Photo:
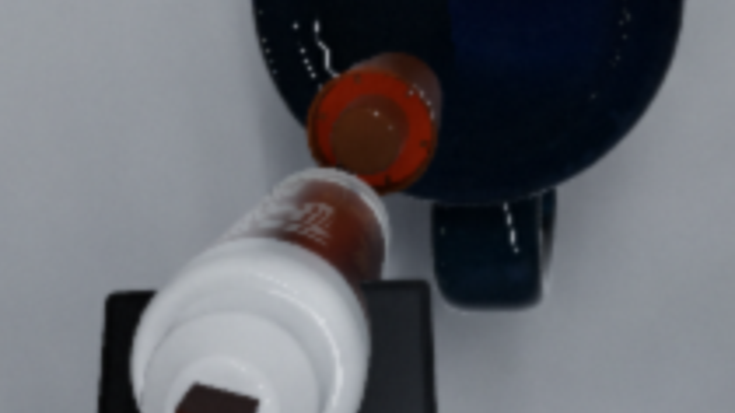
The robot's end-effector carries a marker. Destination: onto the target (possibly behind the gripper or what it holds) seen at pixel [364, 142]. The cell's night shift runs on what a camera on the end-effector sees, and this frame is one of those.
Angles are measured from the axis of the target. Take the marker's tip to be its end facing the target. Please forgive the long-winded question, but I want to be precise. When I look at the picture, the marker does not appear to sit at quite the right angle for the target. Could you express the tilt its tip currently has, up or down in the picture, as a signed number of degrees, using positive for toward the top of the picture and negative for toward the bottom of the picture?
-12°
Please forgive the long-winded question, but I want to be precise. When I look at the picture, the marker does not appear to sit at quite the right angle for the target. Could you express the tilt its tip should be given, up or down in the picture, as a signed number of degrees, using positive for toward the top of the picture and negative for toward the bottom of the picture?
+12°
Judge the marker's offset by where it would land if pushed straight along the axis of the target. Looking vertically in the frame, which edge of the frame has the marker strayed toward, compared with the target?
The bottom edge
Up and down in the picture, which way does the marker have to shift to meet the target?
Up
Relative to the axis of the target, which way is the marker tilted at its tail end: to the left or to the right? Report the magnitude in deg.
8 degrees right
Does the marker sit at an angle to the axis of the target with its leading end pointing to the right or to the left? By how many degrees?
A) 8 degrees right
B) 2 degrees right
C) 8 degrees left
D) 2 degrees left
C
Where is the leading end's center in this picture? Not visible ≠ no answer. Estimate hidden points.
[323, 234]
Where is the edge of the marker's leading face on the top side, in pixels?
[324, 168]
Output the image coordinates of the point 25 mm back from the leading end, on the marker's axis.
[309, 258]
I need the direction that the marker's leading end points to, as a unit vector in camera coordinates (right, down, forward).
[0.09, -0.09, 0.99]
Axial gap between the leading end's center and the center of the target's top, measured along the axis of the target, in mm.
15.4 mm
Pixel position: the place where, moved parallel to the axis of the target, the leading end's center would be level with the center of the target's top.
[344, 202]
